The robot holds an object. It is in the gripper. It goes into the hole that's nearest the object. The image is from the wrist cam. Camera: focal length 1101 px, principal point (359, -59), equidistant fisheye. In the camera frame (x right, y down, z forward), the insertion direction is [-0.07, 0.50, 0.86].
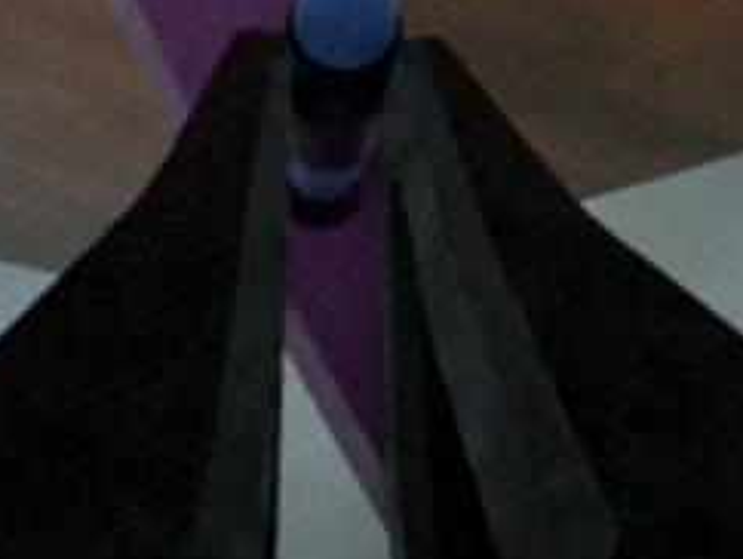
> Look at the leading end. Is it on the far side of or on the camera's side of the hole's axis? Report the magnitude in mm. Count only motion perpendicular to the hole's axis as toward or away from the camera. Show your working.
Leading end at (322, 165), hole at (318, 182)
Gap along the axis ≈ 0.4 mm
Pushed straight in, it lands at (322, 166)
Its miss has a component of 15.6 px away from the camera
Scale that way ≈ 7.83 px/mm
Offset = 15.6 / 7.83 = 2.0 mm
Answer: far side, 2.0 mm
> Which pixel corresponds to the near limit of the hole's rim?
(312, 228)
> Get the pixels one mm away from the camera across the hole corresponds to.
7.9
